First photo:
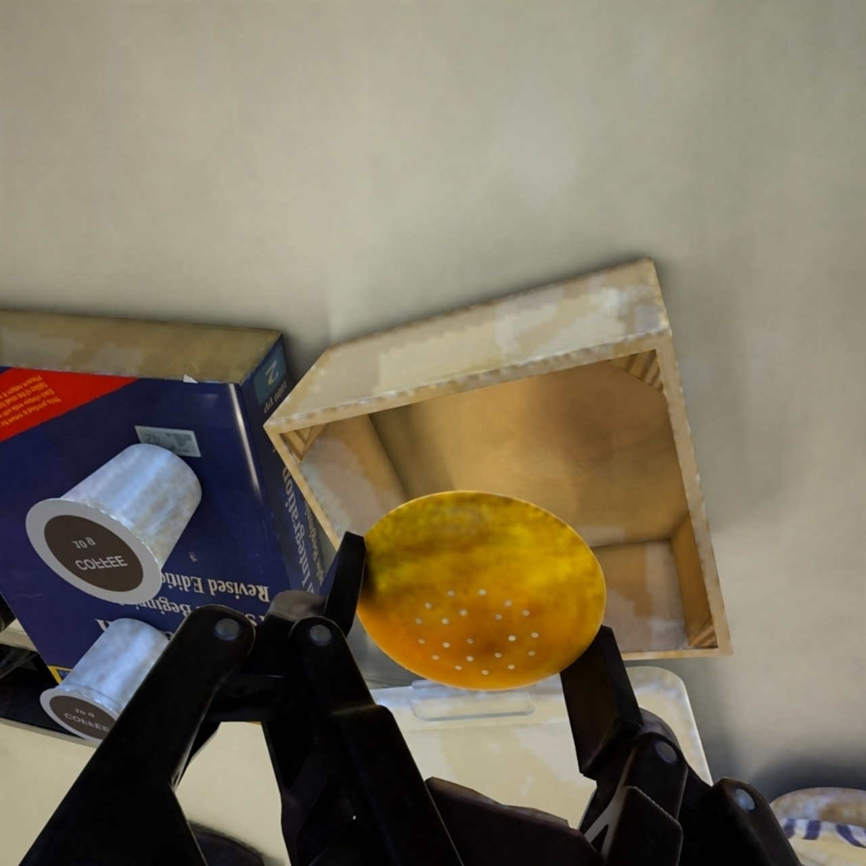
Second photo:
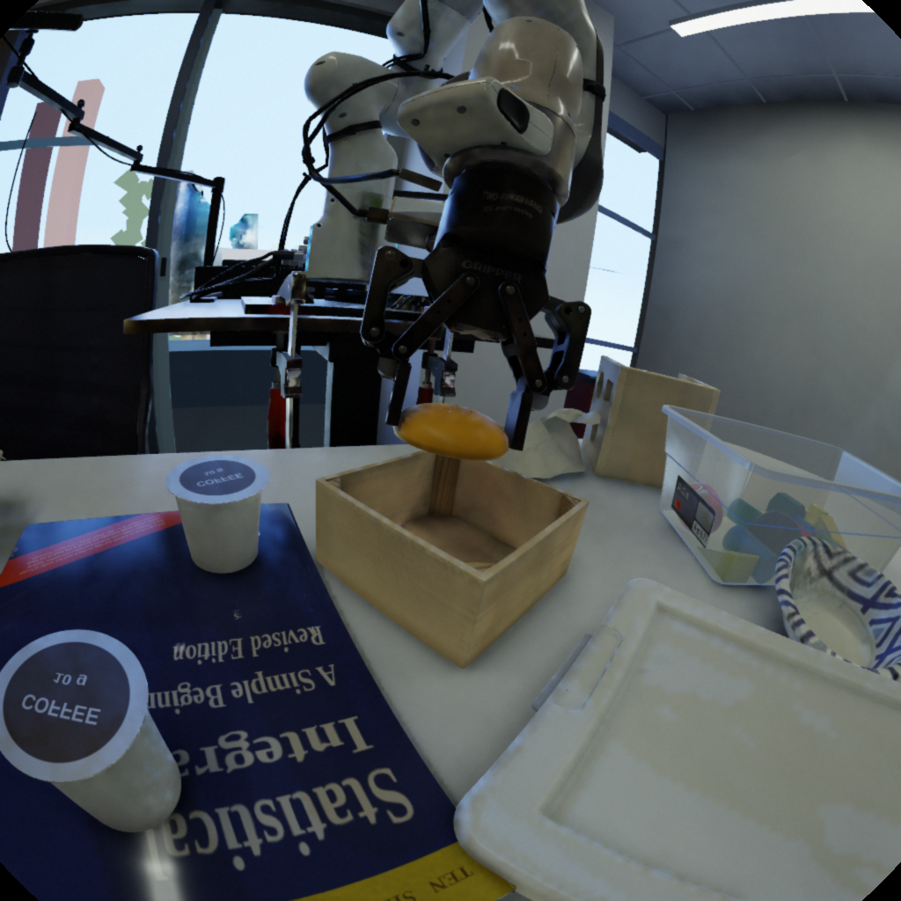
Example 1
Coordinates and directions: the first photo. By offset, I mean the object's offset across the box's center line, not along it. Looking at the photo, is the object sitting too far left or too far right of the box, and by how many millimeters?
Too far left, 6.6 mm

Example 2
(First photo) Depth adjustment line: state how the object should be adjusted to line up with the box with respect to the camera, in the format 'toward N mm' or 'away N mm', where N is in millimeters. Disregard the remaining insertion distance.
away 11.7 mm

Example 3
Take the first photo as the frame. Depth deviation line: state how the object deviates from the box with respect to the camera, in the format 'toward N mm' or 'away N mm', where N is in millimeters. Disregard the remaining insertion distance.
toward 11.7 mm

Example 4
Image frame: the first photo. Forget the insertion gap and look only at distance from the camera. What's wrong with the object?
Too close to the camera.

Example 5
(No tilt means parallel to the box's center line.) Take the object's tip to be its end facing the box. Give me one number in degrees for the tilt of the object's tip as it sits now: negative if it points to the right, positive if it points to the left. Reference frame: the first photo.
+5°

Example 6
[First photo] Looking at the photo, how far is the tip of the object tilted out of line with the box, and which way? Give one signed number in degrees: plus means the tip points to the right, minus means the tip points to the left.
-5°
